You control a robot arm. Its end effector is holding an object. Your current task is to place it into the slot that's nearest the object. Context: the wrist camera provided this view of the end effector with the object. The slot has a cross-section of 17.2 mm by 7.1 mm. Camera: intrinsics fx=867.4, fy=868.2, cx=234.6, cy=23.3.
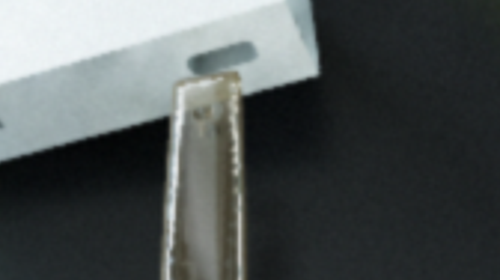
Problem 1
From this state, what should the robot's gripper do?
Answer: Tilt the object's tail end 6° away from the camera, pivoting on its leading end. Turn it 8° counterclockwise, as seen from its tail end. Shift the object 3.6 mm right and 2.2 mm toward the camera. Then push it straight in.
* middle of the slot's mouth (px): [222, 58]
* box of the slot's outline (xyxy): [186, 41, 258, 74]
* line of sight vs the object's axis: 42°
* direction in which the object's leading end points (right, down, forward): [-0.02, -0.62, 0.78]
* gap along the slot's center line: 4.7 mm
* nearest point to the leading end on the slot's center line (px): [222, 73]
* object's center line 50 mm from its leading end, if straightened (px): [210, 278]
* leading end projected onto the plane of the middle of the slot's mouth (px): [207, 65]
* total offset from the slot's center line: 4.2 mm
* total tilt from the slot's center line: 6°
